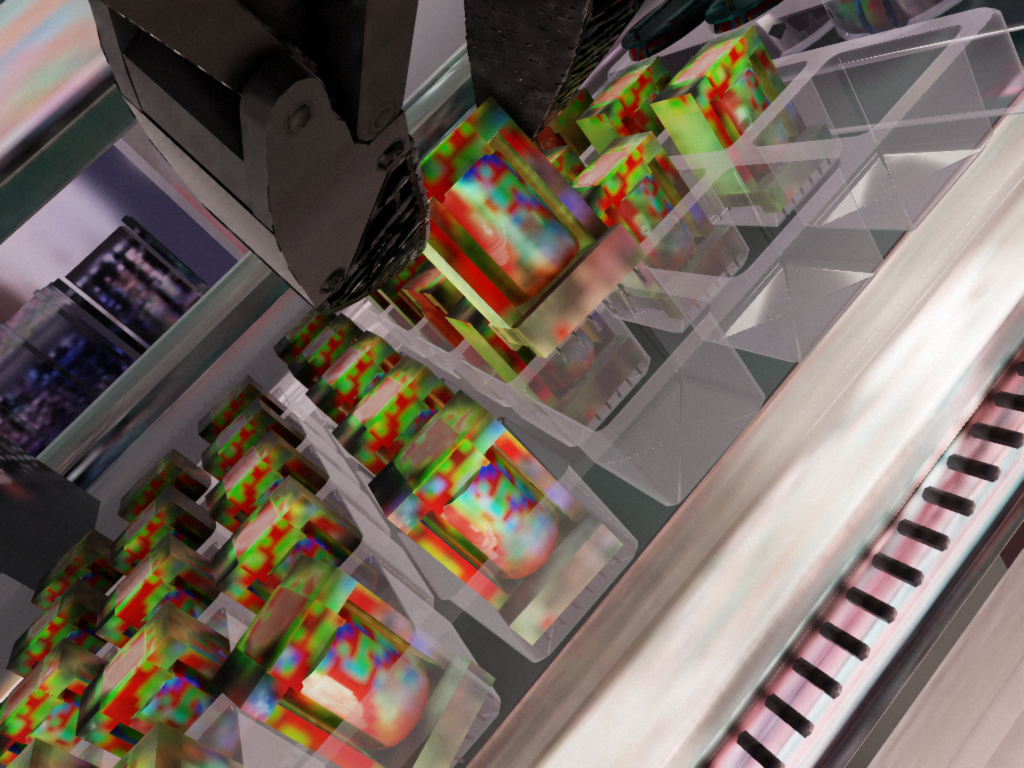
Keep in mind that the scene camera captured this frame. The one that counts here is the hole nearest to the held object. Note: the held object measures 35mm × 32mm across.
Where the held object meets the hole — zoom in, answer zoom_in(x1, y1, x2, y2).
zoom_in(430, 60, 890, 520)
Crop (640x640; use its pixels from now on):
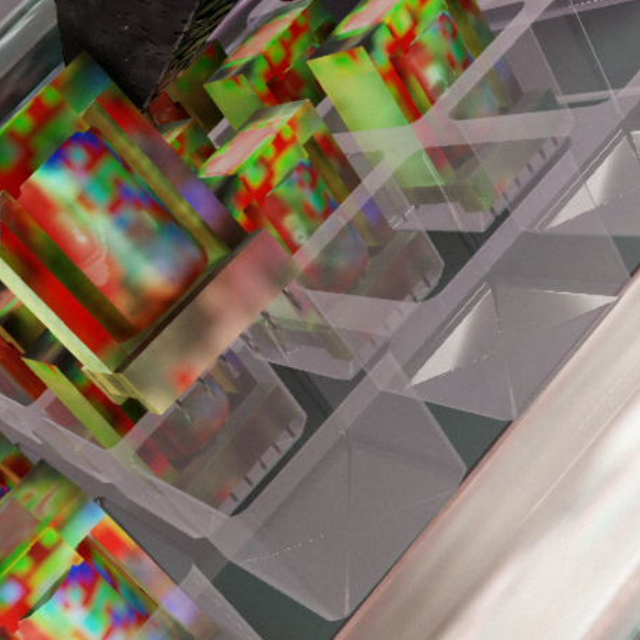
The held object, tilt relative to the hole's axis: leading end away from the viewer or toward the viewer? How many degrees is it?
Toward, 14°
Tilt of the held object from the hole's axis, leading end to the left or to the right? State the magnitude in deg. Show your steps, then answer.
Leading end at (218, 363)
50 mm back along its center line: (14, 144)
If it were straight, that would be at (32, 133)
The difference has a component of 21.4 px to the left
At about 6.44 px/mm, that's 21.4 / 6.44 = 3.3 mm
Its top leans asin(3.3 / 50) = 4° that way, so its leading end points to the right
Final answer: Right, 4°
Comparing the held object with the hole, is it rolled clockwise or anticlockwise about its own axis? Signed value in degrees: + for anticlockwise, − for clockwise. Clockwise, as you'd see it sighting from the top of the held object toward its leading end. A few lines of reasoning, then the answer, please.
Across its leading end, its midline runs from (166, 416) to (269, 310)
Matched to the hole, that would run from (168, 416) to (267, 311)
So it's rolled about 4° clockwise
Final answer: -4
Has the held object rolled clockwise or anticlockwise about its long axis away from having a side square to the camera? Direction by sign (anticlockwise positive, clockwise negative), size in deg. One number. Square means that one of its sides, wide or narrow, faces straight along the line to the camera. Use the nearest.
13
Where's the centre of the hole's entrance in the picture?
(249, 406)
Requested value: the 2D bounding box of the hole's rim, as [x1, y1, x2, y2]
[125, 315, 397, 521]
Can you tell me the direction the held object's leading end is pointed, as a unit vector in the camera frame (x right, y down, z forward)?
[0.69, 0.69, 0.22]
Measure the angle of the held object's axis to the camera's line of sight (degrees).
77°
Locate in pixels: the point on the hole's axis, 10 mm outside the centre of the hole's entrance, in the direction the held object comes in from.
(218, 367)
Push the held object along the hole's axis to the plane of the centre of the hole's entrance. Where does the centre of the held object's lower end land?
(251, 404)
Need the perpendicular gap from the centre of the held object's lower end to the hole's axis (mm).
0.5 mm
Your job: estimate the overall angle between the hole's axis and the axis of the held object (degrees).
14°
